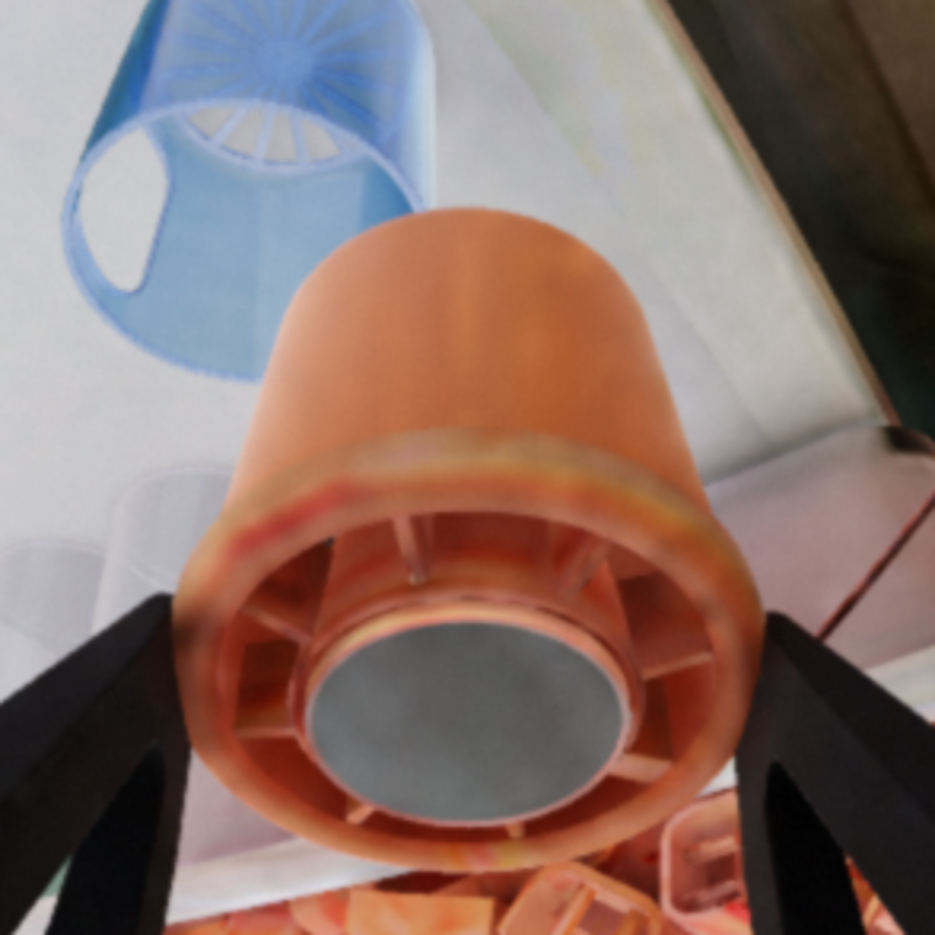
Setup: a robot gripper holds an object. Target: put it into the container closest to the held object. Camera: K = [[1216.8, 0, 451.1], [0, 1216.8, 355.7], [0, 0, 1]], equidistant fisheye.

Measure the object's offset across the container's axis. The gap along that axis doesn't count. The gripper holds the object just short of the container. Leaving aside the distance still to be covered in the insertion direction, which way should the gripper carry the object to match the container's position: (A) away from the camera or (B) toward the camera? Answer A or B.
A
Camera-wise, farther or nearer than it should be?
Nearer
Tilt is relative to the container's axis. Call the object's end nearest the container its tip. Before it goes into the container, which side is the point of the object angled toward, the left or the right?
It's angled toward the right.
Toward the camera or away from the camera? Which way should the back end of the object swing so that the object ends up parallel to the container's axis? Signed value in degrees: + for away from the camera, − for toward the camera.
14
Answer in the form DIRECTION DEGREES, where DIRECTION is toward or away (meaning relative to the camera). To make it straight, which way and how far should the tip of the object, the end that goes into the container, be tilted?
toward 14
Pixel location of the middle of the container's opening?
(244, 256)
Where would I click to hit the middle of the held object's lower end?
(464, 378)
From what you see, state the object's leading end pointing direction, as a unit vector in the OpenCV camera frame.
[0.00, -0.53, 0.85]
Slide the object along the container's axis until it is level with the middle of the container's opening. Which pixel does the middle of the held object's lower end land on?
(463, 244)
